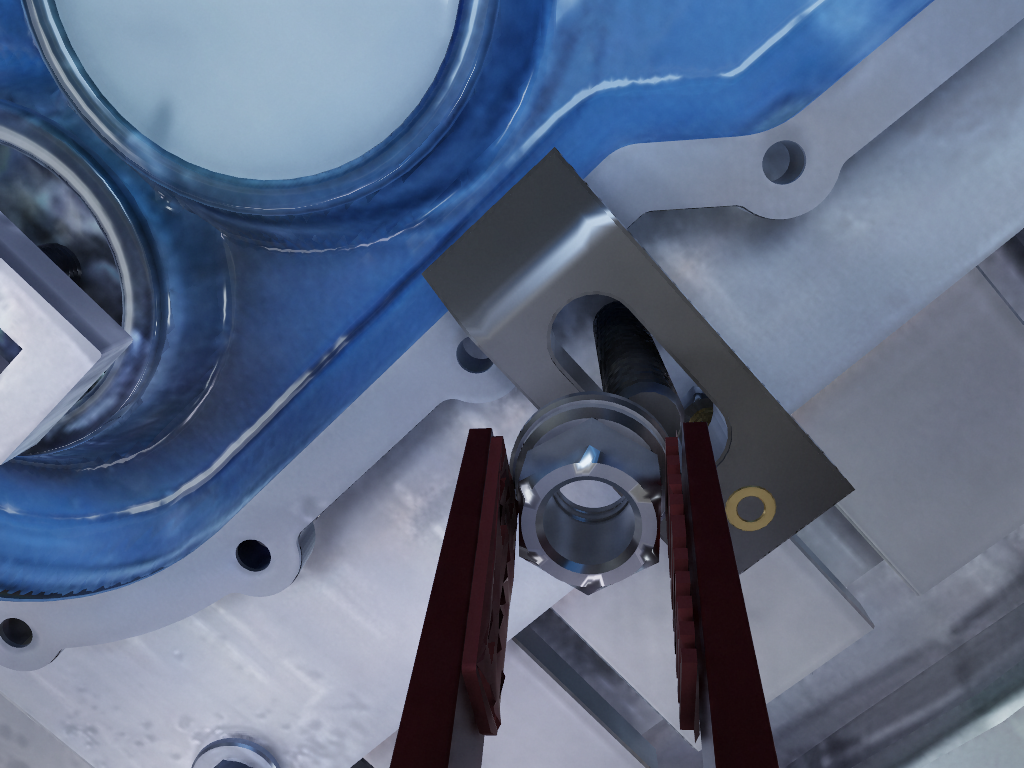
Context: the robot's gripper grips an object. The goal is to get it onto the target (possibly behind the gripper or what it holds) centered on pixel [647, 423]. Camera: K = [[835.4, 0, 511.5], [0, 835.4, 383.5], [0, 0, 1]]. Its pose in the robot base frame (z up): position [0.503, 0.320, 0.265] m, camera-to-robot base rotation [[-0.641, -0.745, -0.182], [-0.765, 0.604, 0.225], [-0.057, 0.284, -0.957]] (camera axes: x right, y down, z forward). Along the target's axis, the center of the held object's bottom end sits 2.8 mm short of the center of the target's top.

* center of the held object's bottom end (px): x=592, y=471
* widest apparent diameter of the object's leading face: 167 px
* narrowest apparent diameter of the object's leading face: 155 px
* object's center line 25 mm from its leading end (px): x=588, y=526
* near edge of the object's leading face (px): x=577, y=392
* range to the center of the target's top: 16.3 cm
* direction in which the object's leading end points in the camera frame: [0.12, -0.26, 0.96]
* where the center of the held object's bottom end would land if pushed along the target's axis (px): x=592, y=465
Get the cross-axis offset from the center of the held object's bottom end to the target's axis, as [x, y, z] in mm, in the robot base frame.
[0.3, -13.8, 0.0]
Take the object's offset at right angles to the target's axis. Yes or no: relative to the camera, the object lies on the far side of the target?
Yes
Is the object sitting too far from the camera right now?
Yes
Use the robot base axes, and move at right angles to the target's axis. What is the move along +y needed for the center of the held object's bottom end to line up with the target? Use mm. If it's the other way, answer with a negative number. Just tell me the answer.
-14
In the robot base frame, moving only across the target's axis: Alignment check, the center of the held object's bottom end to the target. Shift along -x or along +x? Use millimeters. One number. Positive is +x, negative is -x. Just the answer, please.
0
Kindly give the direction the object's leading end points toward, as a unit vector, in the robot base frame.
[-0.06, -0.03, -1.00]
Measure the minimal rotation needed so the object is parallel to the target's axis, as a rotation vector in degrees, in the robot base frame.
[2, -3, 0]
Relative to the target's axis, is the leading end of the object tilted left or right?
right
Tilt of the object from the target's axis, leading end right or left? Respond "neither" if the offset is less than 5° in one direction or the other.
neither
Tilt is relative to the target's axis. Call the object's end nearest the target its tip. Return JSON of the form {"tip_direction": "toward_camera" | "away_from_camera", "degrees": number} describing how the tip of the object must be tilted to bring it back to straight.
{"tip_direction": "toward_camera", "degrees": 2.1}
